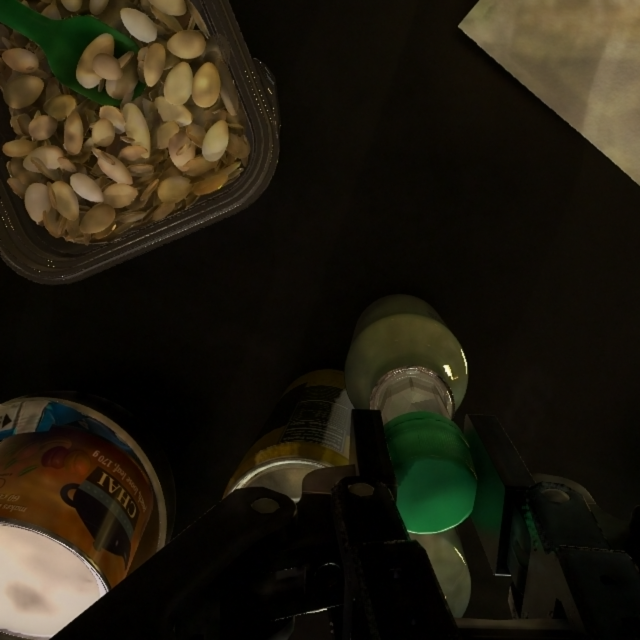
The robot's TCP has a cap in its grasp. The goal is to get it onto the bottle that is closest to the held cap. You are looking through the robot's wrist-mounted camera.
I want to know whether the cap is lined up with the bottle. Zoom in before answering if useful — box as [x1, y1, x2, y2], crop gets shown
[330, 360, 510, 540]
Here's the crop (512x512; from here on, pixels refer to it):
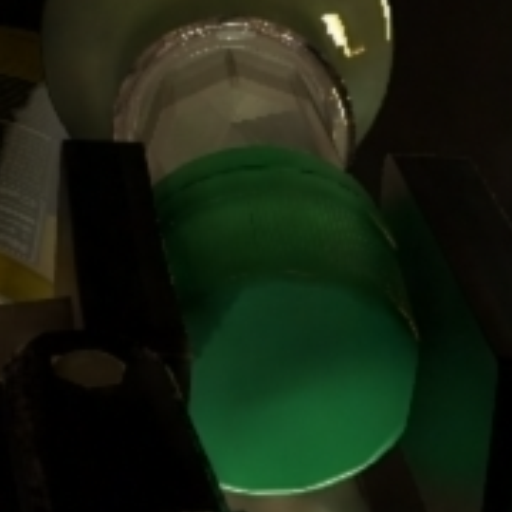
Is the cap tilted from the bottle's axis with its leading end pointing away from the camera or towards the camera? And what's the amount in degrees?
19 degrees towards
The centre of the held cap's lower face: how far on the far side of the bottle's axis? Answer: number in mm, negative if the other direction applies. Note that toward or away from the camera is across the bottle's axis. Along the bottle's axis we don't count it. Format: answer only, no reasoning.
2.3
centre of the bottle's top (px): (240, 176)
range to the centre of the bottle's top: 19.8 cm
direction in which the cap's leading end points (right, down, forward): [0.01, -0.44, 0.90]
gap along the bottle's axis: 18.9 mm
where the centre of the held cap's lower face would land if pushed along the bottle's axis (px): (241, 198)
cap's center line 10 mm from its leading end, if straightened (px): (257, 293)
